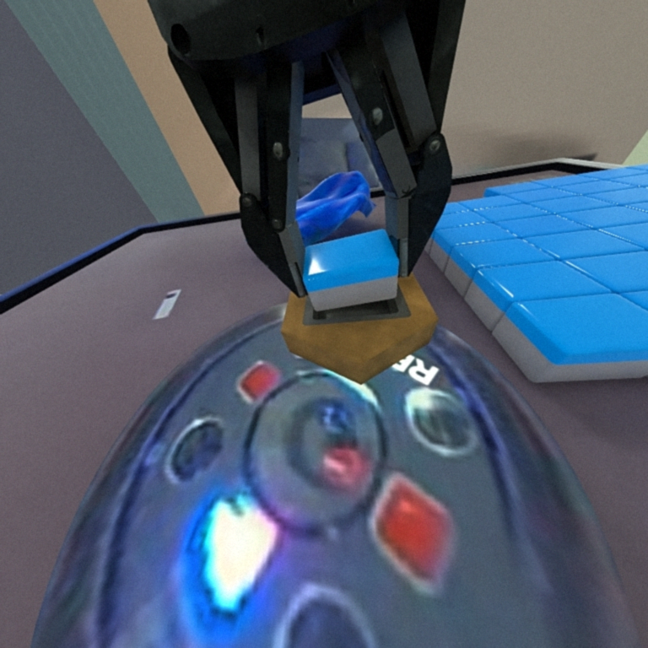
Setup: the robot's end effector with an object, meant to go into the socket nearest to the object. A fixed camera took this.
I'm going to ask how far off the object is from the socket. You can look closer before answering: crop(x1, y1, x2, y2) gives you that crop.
crop(250, 210, 430, 390)
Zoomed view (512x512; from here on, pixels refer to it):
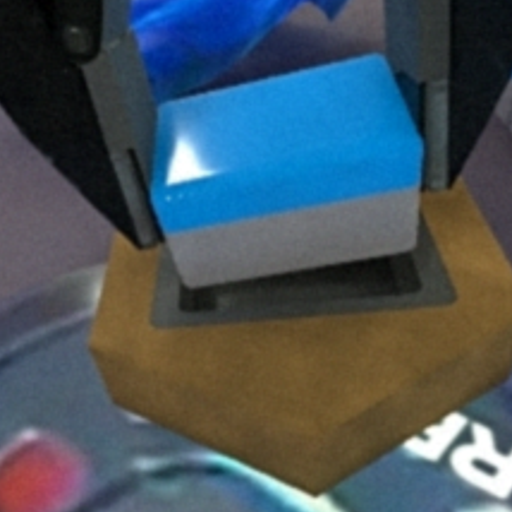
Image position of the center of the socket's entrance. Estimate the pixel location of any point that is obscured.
[291, 248]
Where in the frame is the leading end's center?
[288, 219]
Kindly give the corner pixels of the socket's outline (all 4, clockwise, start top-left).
[187, 213], [387, 192], [425, 292], [177, 313]
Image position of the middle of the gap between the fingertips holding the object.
[285, 200]
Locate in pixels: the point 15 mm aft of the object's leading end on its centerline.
[280, 167]
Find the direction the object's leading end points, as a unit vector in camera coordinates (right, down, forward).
[0.23, 0.61, 0.76]
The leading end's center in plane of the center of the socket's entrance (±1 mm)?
no
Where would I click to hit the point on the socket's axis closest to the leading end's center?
[289, 219]
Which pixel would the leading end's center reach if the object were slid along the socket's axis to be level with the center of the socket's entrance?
[290, 248]
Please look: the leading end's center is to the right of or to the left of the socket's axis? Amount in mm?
0.2 mm left
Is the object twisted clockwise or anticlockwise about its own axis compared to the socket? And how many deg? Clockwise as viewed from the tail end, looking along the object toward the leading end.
0.9 degrees anticlockwise
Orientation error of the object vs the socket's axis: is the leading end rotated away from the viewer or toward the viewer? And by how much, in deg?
6.3 degrees away
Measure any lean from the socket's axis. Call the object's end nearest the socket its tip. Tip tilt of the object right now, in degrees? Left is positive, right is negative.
-5.0°
